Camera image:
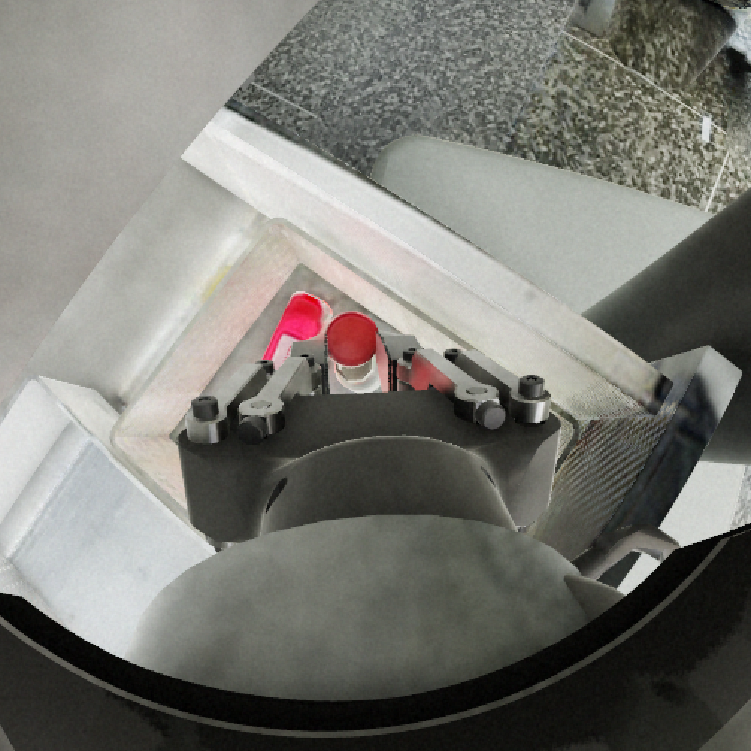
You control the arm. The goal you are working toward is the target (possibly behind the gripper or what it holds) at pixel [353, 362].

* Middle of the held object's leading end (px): (350, 341)
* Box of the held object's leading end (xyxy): [324, 315, 377, 367]
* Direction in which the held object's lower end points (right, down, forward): [0.04, 0.22, 0.97]
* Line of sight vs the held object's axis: 5°
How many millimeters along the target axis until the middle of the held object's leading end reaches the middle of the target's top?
Unclear from nearly end-on: about 0 to 24 mm. A side view would help.
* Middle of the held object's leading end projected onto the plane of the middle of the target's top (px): (354, 345)
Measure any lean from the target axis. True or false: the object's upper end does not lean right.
false
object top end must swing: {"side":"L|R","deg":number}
{"side":"L","deg":8}
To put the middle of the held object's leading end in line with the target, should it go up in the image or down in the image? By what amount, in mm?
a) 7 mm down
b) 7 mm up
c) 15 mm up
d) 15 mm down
a
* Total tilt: 8°
